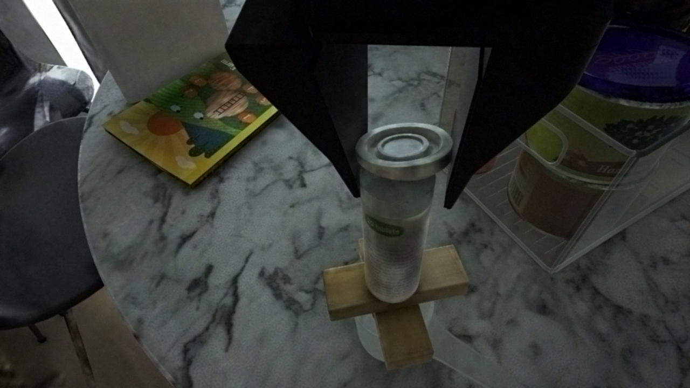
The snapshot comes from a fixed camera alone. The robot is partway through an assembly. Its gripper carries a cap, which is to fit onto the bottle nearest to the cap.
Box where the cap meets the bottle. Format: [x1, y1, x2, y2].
[310, 90, 470, 250]
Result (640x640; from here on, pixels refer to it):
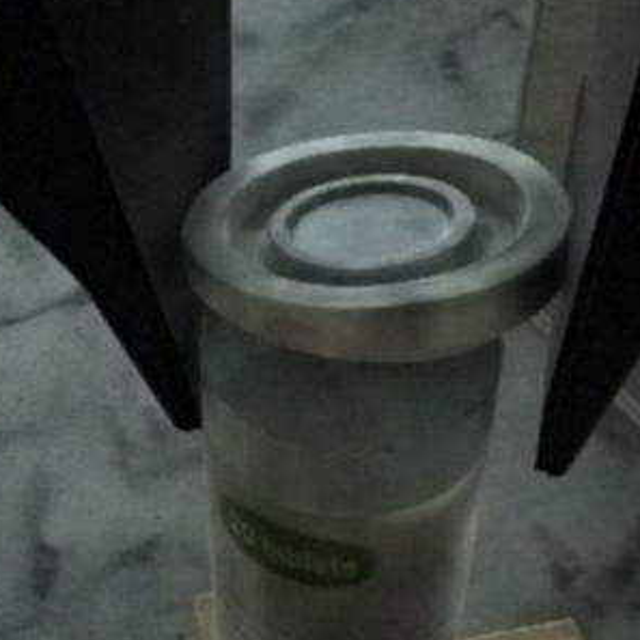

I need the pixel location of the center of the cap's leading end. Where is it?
(373, 274)

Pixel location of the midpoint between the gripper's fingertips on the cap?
(361, 399)

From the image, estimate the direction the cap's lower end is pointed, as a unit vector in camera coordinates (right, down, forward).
[0.06, 0.80, 0.60]

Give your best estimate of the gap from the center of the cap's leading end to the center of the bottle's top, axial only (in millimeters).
5.0 mm

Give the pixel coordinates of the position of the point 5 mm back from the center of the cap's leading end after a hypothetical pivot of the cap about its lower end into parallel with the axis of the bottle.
(376, 234)

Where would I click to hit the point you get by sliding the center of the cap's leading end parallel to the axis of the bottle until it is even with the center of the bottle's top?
(370, 312)

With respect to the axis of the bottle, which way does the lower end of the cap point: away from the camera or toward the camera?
Toward

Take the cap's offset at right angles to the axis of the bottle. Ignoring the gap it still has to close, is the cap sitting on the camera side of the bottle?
No

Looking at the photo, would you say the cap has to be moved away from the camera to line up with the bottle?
No

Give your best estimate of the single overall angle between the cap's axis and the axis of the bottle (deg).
13 deg
